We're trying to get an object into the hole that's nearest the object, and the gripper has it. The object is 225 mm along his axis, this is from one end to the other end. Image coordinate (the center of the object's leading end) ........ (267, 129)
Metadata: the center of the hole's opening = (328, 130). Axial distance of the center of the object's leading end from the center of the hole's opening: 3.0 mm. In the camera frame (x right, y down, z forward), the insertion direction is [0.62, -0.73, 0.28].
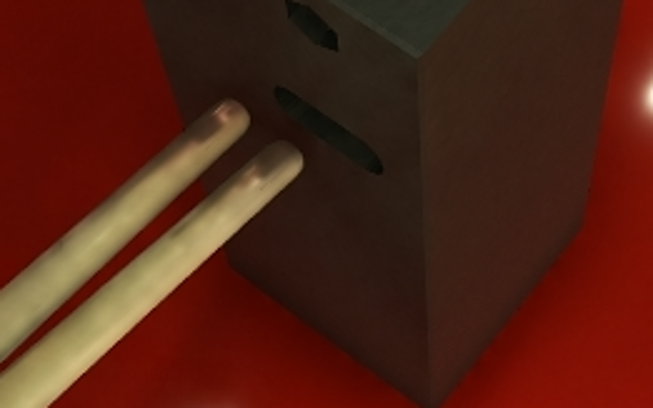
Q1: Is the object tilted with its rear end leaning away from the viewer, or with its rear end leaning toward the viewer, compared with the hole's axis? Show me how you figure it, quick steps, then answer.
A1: If it were straight, the object would be seen about 73° from end-on
It's seen about 67° from end-on
Its rear end leans 73 - 67 = 6° toward the viewer, so its leading end points away from the viewer
So: toward
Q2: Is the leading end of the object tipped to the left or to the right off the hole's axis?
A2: right
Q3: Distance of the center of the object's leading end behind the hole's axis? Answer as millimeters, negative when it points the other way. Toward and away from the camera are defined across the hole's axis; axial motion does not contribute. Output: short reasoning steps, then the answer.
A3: Leading end at (267, 129), hole at (328, 130)
Gap along the axis ≈ 3.0 mm
Pushed straight in, it lands at (287, 106)
Its miss has a component of 9.3 px away from the viewer
Scale that way ≈ 3.31 px/mm
Offset = 9.3 / 3.31 = 2.8 mm
So: 2.8
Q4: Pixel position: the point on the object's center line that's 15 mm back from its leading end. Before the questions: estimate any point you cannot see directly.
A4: (154, 231)
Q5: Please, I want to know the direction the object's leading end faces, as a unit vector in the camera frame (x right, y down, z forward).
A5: [0.67, -0.64, 0.39]
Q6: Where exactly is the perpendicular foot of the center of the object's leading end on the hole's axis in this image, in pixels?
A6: (307, 153)
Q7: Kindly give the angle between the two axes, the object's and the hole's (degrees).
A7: 9°
